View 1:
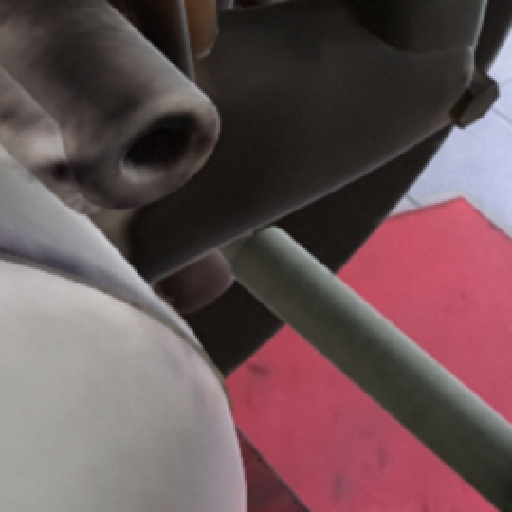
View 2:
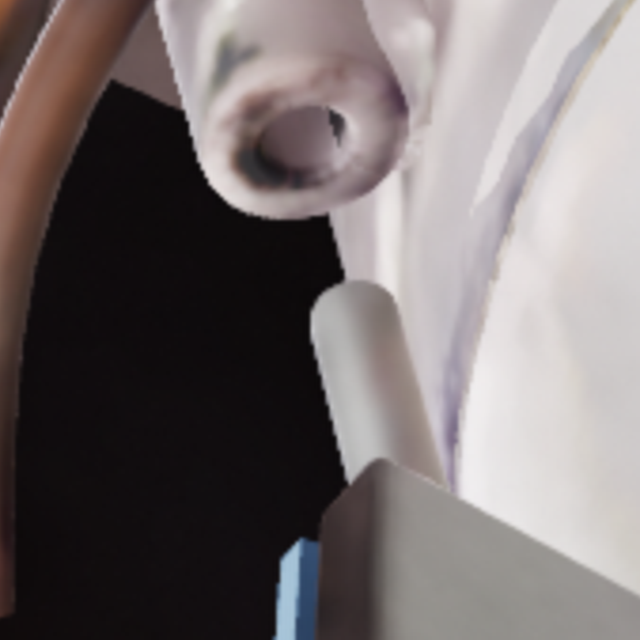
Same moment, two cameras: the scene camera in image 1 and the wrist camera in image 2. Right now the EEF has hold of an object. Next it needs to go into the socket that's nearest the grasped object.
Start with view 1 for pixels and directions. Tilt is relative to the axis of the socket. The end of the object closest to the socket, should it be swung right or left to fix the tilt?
It should be swung right.

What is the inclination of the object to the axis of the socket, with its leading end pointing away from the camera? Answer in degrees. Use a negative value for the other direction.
-7

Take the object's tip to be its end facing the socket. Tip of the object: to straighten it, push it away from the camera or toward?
Away

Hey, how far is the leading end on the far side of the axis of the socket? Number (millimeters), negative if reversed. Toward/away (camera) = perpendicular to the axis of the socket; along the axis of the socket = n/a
0

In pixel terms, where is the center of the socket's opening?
(156, 154)

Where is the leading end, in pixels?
(251, 247)

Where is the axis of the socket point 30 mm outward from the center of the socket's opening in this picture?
(344, 345)

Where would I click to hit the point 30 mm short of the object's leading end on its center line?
(489, 453)

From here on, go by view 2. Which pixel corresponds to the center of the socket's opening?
(307, 144)

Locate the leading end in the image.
(352, 310)

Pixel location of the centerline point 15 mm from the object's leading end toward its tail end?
(391, 459)

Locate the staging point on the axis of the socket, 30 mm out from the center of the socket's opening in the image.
(402, 465)

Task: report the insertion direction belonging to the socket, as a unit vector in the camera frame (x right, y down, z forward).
[-0.18, -0.78, 0.59]

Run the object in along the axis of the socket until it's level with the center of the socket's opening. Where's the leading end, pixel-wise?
(304, 146)

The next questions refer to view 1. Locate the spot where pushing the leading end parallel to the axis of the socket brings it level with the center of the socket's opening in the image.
(157, 152)
